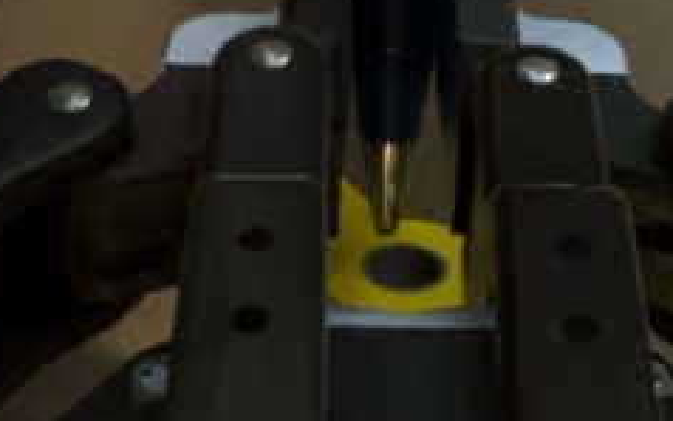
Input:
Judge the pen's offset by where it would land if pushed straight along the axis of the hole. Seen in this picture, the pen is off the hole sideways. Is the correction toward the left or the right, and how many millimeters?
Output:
Toward the right, 2.8 mm

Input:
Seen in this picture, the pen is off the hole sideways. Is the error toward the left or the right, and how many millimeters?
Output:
Toward the left, 2.8 mm

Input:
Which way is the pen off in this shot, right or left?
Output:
It's off to the left.

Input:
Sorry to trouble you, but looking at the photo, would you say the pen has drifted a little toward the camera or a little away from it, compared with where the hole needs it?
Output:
away

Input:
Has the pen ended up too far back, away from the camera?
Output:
Yes

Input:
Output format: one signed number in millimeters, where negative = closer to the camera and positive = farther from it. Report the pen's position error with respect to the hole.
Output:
3.8

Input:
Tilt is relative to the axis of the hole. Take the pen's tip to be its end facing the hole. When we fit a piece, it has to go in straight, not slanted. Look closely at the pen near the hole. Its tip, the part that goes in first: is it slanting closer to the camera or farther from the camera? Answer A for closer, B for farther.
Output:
A

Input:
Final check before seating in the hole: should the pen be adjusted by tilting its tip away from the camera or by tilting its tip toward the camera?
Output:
It should be adjusted by tilting its tip 3° away from the camera.

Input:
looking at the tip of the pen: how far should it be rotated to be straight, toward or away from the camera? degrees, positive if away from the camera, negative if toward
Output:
+3°
